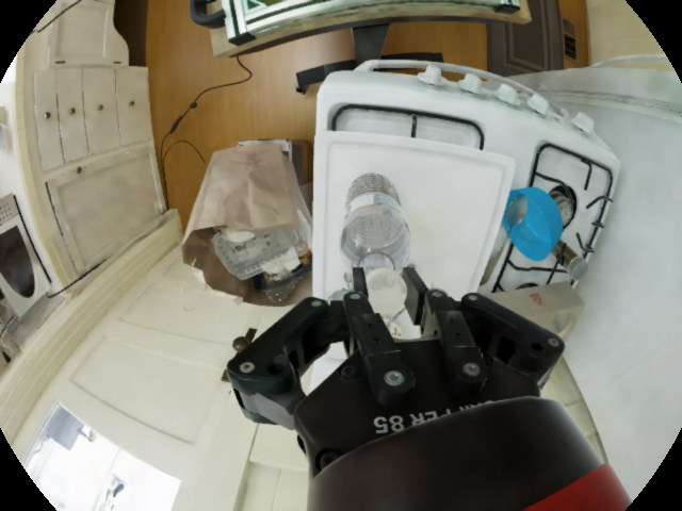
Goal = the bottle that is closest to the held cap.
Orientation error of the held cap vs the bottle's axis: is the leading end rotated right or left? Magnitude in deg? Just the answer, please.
8 degrees left

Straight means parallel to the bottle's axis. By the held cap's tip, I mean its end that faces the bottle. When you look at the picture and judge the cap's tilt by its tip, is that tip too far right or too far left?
The tip is too far left.

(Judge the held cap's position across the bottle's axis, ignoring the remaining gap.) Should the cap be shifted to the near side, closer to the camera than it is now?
No

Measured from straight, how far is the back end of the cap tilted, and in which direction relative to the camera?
24°, toward the camera

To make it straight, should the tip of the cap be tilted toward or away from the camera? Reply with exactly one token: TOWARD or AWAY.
TOWARD
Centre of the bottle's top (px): x=376, y=276
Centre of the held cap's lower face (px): x=382, y=288
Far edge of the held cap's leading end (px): x=384, y=308
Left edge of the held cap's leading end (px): x=361, y=290
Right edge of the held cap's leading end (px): x=403, y=286
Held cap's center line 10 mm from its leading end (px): x=385, y=292
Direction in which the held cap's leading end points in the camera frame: [-0.01, -0.11, 0.99]
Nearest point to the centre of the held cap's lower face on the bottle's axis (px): x=377, y=292
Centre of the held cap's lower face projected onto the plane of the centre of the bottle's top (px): x=381, y=273
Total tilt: 25 degrees
